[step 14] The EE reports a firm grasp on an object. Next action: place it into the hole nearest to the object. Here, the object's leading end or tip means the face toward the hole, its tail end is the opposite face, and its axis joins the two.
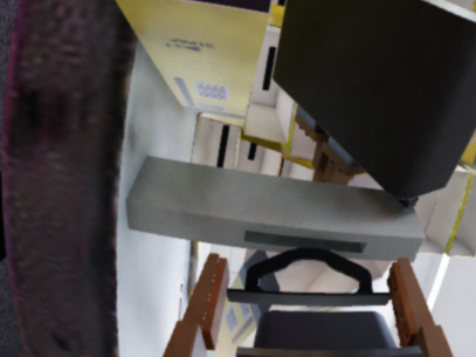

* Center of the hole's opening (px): [306, 243]
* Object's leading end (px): [309, 248]
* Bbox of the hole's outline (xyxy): [243, 230, 367, 253]
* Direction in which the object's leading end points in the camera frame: [0.03, -0.60, 0.80]
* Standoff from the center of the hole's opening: 0.0087 m
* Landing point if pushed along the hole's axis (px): [308, 234]
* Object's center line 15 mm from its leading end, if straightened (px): [312, 277]

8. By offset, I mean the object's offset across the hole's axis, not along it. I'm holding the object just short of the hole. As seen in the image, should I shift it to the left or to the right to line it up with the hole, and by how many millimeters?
To the left, 0.9 mm

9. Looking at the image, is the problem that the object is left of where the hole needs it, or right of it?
It's right of it.

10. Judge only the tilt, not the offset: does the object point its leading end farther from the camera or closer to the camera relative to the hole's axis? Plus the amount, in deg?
7° closer

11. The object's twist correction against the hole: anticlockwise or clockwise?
The twist correction is clockwise.

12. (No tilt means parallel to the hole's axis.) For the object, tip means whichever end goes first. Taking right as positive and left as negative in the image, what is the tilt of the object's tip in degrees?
5°

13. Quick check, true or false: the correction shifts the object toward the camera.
False
